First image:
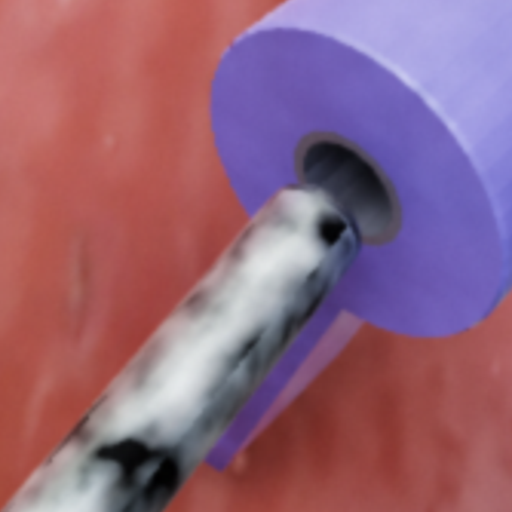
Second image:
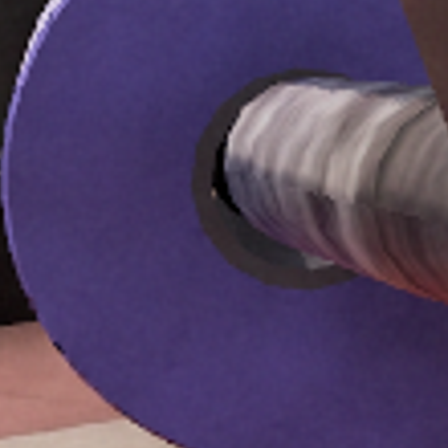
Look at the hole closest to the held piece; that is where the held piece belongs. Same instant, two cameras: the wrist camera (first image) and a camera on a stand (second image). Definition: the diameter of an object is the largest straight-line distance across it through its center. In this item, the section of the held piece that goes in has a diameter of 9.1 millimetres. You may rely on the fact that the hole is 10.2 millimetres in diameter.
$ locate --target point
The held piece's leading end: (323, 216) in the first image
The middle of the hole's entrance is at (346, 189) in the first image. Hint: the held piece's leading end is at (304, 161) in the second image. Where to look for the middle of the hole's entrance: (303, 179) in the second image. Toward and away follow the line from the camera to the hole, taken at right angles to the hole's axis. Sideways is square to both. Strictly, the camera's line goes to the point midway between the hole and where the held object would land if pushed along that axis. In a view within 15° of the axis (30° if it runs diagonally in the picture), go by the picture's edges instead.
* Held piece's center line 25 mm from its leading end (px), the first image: (152, 427)
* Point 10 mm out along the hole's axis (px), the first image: (276, 252)
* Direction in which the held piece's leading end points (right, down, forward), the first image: [0.51, -0.59, 0.62]
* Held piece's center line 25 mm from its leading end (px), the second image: (399, 181)
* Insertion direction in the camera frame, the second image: [0.09, -0.12, 0.99]
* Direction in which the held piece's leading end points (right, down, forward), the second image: [-0.02, -0.05, 1.00]
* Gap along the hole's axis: 5.0 mm
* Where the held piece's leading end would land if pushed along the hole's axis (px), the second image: (298, 151)
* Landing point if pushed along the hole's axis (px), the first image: (357, 186)
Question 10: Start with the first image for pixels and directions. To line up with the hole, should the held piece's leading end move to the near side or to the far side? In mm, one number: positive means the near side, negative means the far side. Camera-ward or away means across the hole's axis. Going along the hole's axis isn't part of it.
-1.6
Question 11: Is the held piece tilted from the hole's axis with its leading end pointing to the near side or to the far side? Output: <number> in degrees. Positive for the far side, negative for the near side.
1
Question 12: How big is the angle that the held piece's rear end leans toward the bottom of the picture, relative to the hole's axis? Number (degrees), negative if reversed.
7
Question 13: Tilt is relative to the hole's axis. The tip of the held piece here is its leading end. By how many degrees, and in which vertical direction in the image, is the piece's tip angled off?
7° up
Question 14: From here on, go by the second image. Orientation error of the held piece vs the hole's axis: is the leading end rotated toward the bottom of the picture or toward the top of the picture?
Down
